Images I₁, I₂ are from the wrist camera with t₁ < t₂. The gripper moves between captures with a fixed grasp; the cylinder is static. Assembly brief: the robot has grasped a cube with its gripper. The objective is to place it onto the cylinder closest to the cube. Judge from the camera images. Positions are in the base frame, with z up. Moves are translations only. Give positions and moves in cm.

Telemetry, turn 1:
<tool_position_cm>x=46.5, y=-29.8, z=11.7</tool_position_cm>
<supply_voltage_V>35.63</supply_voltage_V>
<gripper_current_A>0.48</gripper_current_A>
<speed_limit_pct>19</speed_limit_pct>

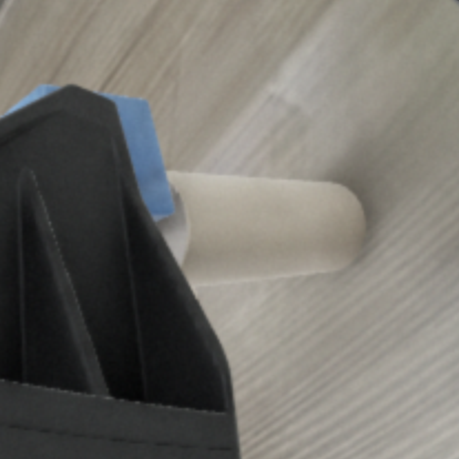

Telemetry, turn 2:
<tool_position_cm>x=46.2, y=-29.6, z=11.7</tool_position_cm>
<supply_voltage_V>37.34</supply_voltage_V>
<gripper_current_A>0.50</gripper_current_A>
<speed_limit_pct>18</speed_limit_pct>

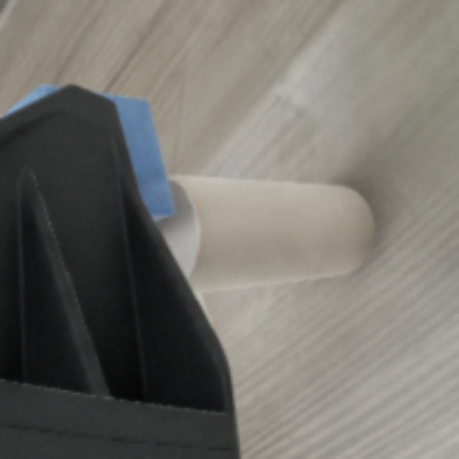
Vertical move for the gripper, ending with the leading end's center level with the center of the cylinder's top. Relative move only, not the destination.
x=0.0, y=0.0, z=-1.1
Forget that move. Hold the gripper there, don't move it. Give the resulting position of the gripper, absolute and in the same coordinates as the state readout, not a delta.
x=46.2, y=-29.6, z=11.7
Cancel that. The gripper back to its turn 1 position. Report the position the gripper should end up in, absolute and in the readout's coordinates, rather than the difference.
x=46.5, y=-29.8, z=11.7
